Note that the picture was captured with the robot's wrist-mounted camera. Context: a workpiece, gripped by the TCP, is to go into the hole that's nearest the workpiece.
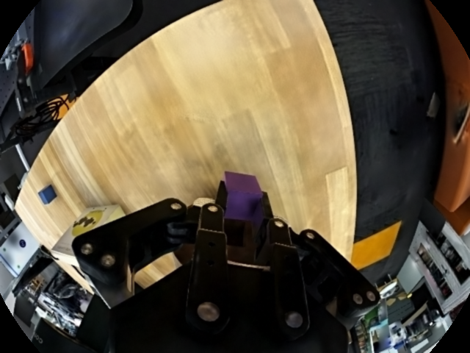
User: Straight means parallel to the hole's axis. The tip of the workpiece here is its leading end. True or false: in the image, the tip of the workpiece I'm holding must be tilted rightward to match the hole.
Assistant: True
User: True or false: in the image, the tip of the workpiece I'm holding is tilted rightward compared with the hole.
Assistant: False
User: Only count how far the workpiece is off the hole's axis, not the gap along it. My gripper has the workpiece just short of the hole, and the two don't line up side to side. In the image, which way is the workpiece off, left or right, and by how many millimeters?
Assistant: Right, 2 mm
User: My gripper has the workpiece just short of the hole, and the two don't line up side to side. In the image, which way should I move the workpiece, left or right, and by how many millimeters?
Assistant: Left, 2 mm
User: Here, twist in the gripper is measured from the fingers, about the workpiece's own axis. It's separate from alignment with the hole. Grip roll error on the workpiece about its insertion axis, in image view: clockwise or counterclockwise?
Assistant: counterclockwise
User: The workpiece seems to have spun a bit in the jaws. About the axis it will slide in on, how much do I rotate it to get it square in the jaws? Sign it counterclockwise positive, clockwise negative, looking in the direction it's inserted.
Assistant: -11°
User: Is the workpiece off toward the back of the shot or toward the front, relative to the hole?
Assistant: Toward the back
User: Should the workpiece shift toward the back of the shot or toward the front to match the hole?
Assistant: Toward the front
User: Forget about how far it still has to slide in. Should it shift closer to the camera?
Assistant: Yes
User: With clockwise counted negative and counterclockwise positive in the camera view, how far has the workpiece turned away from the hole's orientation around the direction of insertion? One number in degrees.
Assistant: +10°
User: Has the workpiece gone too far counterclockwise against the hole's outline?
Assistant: Yes
